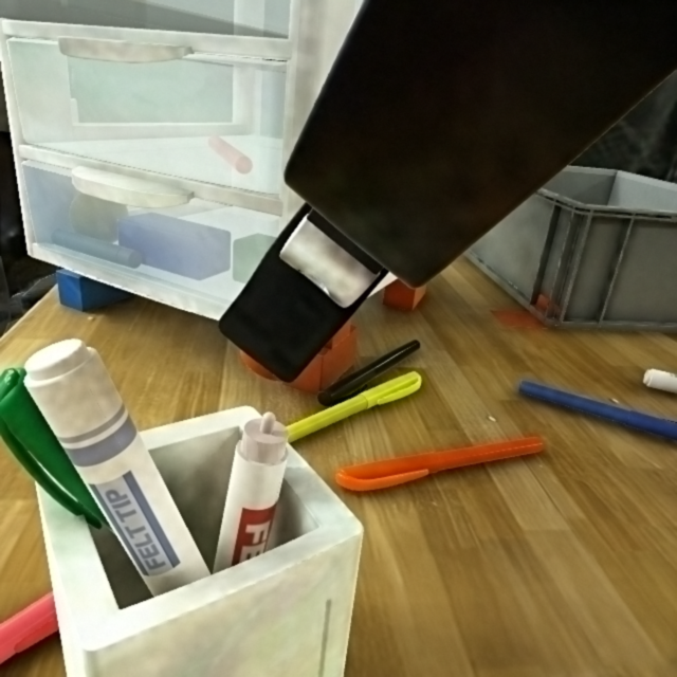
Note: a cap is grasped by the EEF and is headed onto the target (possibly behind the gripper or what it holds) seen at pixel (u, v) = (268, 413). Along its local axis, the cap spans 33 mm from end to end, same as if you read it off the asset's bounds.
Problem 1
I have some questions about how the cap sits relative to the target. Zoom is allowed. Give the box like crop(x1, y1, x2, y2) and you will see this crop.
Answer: crop(190, 320, 320, 450)
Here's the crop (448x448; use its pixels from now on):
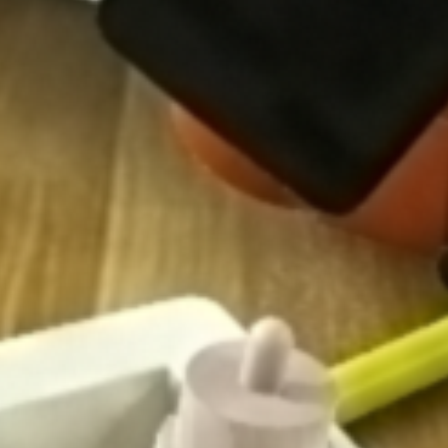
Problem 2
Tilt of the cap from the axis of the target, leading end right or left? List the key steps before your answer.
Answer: Leading end at (274, 140)
10 mm back along its center line: (327, 33)
If it were straight, that would be at (279, 14)
The difference has a component of 48.4 px right
At about 14.18 px/mm, that's 48.4 / 14.18 = 3.4 mm
Its upper end leans asin(3.4 / 10) = 20° that way, so its leading end points left
Answer: Left
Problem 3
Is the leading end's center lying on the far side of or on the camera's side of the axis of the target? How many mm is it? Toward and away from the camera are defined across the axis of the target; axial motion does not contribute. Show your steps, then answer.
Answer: Leading end at (274, 140), target at (270, 323)
Gap along the axis ≈ 15.8 mm
Pushed straight on, it lands at (266, 325)
Its miss has a component of 1.6 px towards the camera
Scale that way ≈ 7.13 px/mm
Offset = 1.6 / 7.13 = 0.2 mm
Answer: 0.2 mm to the camera's side
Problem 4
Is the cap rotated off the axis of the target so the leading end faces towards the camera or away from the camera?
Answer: Away
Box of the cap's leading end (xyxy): [171, 71, 373, 214]
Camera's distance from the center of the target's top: 14.7 cm
